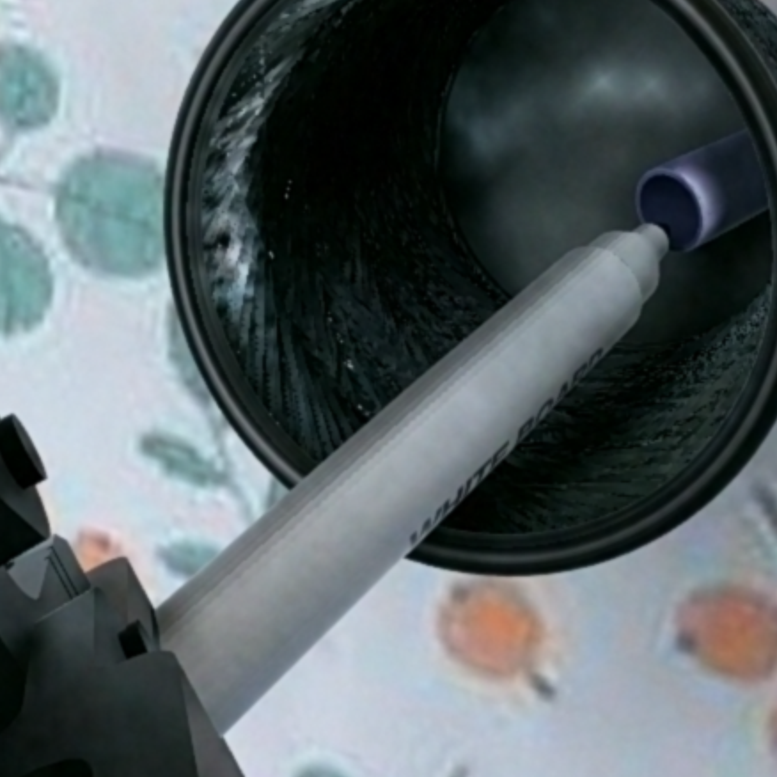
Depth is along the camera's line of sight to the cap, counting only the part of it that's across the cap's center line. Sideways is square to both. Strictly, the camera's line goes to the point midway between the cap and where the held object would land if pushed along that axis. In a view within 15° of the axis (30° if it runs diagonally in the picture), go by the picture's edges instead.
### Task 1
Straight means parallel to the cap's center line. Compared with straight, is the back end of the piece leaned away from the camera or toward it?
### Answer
Toward the camera
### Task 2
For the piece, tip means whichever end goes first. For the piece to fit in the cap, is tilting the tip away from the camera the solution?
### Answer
No
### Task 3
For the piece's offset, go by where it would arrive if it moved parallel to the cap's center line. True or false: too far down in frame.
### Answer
True
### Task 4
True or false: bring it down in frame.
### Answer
False
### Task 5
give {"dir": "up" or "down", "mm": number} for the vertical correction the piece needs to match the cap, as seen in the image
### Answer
{"dir": "up", "mm": 2.4}
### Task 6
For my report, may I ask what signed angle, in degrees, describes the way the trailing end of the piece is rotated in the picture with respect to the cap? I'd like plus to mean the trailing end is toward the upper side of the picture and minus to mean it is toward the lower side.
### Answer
-9°
